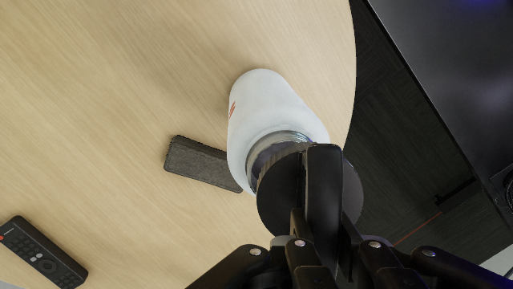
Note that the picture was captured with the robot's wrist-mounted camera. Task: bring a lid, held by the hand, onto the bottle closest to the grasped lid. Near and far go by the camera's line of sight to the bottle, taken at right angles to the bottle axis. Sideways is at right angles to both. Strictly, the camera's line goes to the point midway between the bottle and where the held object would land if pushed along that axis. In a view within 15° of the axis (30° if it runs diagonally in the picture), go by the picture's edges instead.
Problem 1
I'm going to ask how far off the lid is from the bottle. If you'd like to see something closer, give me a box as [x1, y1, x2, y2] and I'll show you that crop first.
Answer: [180, 69, 400, 289]
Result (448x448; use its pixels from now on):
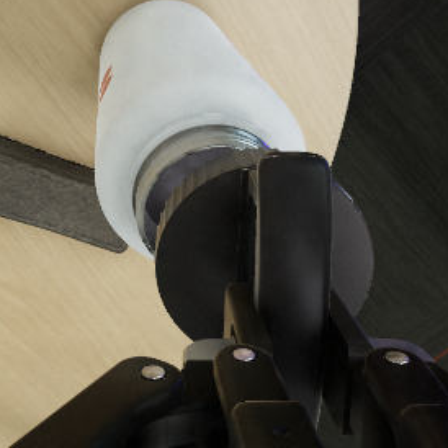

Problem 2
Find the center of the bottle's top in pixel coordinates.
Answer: (216, 216)

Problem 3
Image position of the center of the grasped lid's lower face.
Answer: (254, 241)

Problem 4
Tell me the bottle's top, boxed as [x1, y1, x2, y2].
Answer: [138, 144, 292, 281]

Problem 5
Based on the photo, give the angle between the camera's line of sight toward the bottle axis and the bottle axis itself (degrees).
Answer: 30.4°

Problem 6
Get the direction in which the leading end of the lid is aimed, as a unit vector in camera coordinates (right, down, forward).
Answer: [0.02, -0.27, 0.96]

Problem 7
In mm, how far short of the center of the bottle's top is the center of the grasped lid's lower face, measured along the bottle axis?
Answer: 16.9 mm

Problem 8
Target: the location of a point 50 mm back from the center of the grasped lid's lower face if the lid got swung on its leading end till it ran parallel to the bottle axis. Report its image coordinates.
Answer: (296, 338)

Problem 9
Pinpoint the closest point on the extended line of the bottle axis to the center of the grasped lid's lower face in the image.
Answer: (224, 240)

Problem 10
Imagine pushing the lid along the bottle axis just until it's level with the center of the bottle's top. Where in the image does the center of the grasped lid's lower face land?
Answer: (244, 217)

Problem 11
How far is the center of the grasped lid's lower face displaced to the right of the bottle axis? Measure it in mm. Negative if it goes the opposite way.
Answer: +9.5

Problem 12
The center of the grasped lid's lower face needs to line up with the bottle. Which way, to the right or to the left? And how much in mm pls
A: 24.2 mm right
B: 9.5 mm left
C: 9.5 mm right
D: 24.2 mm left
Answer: B

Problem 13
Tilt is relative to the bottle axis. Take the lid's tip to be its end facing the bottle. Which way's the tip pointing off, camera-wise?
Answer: Away from the camera.

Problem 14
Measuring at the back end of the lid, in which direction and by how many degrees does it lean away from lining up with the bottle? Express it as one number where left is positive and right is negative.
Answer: +2.4°

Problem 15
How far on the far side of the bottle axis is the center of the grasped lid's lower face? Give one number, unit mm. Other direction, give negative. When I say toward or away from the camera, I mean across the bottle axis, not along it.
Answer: +4.8

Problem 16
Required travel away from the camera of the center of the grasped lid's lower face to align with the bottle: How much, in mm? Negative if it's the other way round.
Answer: -4.8
